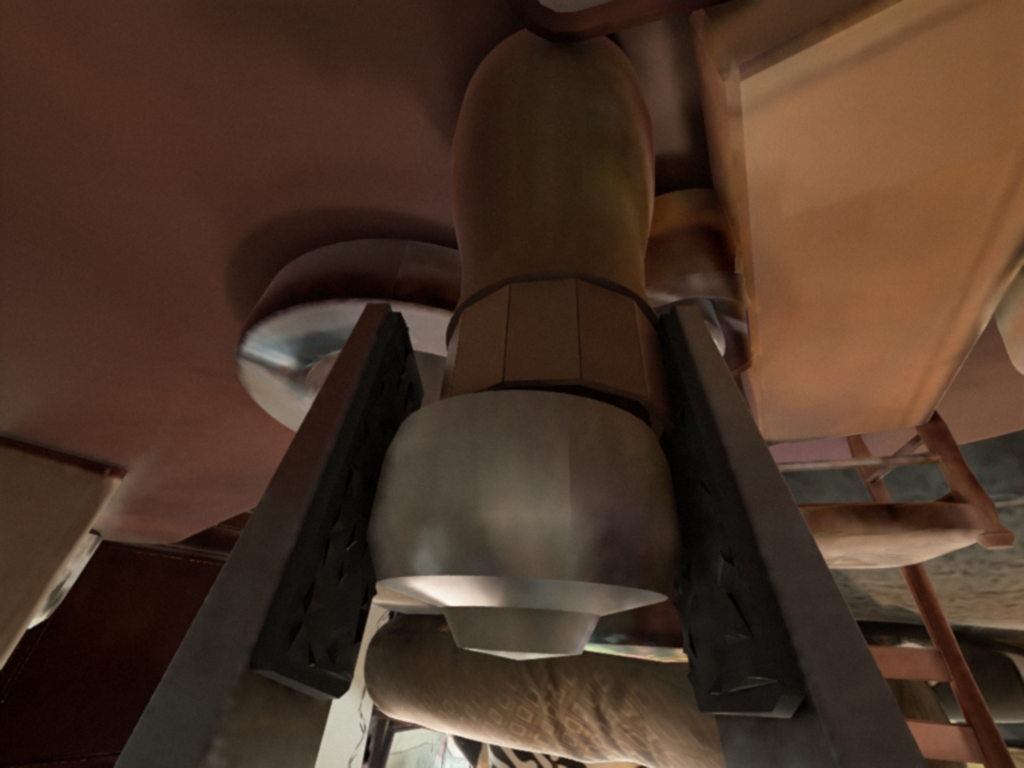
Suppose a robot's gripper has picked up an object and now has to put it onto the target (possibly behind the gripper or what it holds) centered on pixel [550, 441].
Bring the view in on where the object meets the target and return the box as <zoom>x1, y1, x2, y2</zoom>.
<zoom>290, 250, 750, 710</zoom>
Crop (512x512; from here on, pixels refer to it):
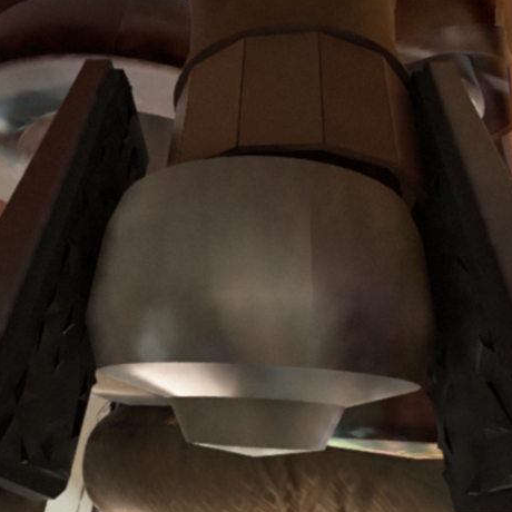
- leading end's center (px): (261, 228)
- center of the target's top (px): (290, 213)
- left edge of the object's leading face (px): (121, 224)
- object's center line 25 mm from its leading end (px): (255, 433)
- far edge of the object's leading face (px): (264, 271)
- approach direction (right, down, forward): [0.05, -0.84, 0.54]
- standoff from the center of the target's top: 1.7 mm
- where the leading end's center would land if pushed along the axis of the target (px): (262, 217)

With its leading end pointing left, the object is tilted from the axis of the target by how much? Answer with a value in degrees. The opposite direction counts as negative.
0

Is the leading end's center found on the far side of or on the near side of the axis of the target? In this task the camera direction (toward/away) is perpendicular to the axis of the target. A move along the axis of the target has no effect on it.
far side

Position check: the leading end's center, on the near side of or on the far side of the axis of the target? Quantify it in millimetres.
far side, 1.5 mm

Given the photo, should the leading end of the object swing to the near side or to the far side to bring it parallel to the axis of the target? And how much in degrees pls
far side, 1°

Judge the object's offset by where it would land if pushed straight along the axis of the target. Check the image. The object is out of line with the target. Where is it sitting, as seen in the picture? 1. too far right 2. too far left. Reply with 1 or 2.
2

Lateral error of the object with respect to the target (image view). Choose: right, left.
Left
